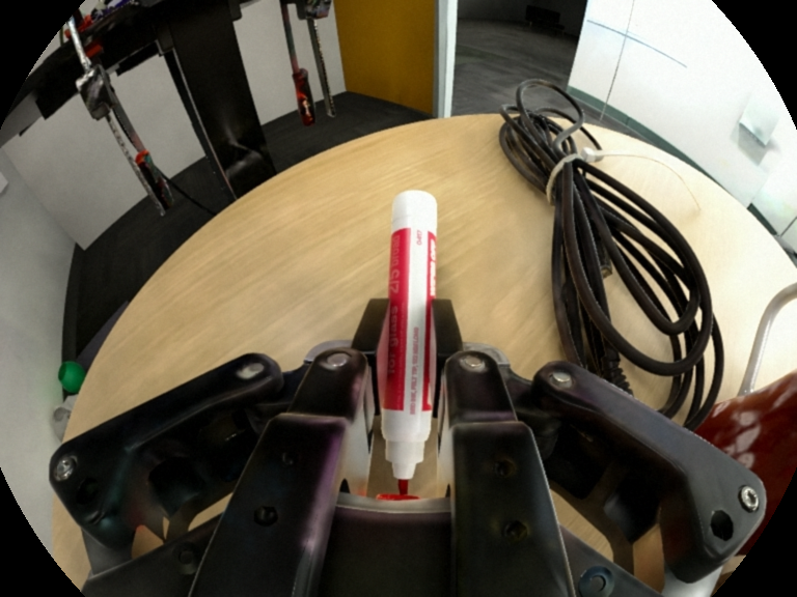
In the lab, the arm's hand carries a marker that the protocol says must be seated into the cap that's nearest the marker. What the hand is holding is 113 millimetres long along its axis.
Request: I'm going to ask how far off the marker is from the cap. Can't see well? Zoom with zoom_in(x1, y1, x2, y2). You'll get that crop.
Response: zoom_in(340, 400, 450, 510)
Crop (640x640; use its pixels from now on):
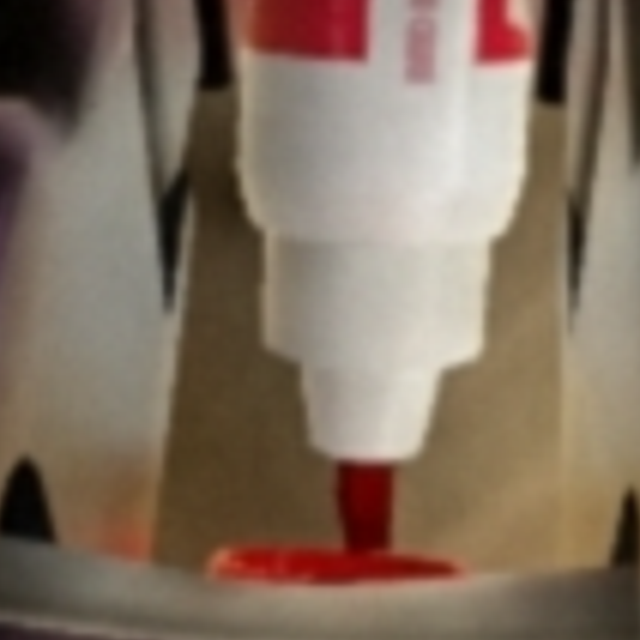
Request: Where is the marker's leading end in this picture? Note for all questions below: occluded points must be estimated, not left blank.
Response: [364, 545]
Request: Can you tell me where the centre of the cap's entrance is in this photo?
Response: [341, 566]
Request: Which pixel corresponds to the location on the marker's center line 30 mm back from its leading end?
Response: [388, 71]
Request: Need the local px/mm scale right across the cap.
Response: 17.0
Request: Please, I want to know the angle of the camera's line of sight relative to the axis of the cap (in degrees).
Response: 83°
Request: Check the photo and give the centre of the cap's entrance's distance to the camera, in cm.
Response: 11.0 cm
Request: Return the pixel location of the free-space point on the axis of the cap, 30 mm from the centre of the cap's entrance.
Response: [361, 95]
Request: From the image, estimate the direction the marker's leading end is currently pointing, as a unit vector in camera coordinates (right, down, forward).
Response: [-0.05, 0.96, -0.29]
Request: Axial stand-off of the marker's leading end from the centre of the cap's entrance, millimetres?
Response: 1.4 mm
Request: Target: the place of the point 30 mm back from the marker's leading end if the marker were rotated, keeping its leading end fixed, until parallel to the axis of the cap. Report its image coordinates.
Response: [382, 76]
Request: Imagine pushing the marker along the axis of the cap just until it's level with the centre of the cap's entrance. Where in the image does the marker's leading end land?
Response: [363, 567]
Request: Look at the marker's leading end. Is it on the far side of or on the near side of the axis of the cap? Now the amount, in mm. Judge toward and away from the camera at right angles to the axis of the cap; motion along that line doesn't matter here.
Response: Unclear from this view: somewhere between 8.0 mm to the near side and 6.0 mm to the far side. I'd look again from closer, or from another side.
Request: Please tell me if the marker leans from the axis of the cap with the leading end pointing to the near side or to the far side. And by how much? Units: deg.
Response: far side, 15°
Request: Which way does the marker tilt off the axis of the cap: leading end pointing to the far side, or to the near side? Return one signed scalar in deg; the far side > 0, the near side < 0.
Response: 15
